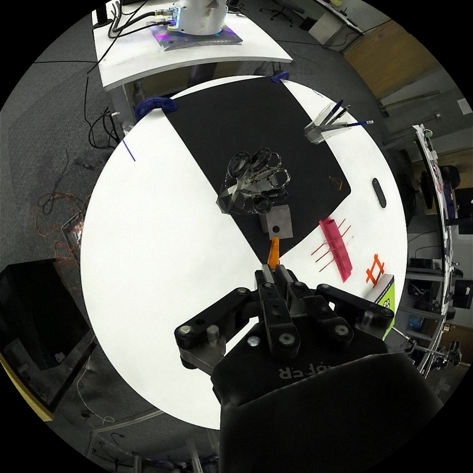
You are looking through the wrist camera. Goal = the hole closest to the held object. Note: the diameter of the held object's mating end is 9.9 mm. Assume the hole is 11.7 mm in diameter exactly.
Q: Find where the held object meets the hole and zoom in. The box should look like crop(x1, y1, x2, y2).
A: crop(220, 180, 320, 280)
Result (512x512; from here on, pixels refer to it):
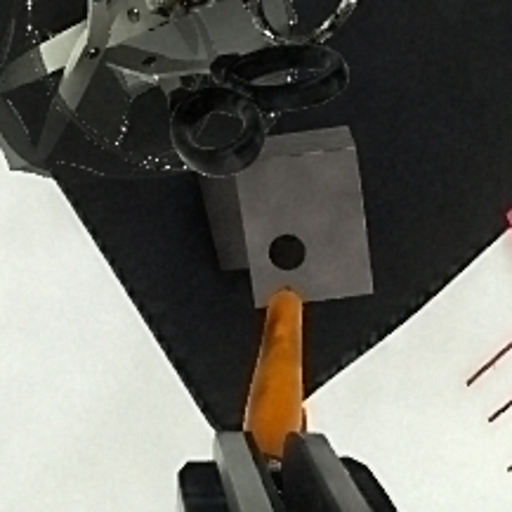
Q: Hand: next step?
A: Move the held object 7.9 mm to the near side. Then push it straight in.
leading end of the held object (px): (287, 288)
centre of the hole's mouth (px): (287, 252)
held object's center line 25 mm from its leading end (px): (284, 314)
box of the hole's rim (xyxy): [268, 234, 305, 270]
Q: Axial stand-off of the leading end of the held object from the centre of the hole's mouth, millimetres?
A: Can't tell exactly at this size: roughly 8 to 39 mm. A closer look would settle it.
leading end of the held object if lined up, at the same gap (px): (286, 262)
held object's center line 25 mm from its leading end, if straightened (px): (285, 315)
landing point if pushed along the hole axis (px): (287, 276)
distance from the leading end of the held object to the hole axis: 7.9 mm
